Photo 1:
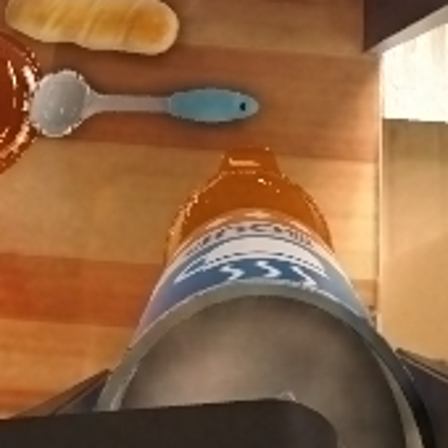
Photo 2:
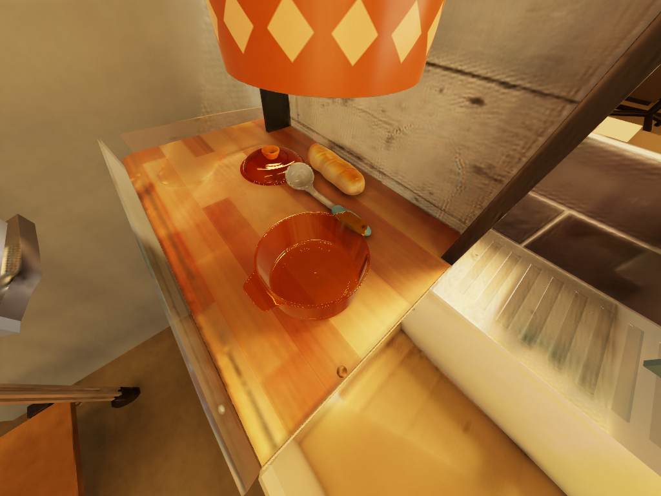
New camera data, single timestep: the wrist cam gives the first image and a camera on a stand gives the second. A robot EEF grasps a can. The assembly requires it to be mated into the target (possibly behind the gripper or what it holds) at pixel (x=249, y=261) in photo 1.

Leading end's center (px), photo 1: [252, 321]
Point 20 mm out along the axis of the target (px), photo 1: [249, 274]
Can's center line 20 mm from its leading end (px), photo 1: [253, 349]
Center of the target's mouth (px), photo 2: [313, 251]
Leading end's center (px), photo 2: [325, 65]
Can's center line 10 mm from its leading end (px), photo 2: [325, 22]
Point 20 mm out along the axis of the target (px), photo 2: [312, 233]
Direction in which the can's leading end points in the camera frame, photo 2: [-0.04, 0.60, 0.80]
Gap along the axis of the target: 101.2 mm
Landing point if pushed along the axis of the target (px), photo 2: [323, 243]
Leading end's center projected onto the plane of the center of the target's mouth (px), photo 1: [248, 237]

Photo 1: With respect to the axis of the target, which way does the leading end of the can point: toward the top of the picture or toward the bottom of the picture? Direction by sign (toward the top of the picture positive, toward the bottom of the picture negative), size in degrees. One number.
-1

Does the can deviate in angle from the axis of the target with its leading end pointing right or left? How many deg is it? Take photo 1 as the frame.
0°

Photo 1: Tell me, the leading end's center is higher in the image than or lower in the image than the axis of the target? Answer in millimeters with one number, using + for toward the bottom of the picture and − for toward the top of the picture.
-10.6

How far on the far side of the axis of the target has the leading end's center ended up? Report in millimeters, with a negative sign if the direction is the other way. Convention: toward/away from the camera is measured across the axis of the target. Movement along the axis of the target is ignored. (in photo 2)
7.3
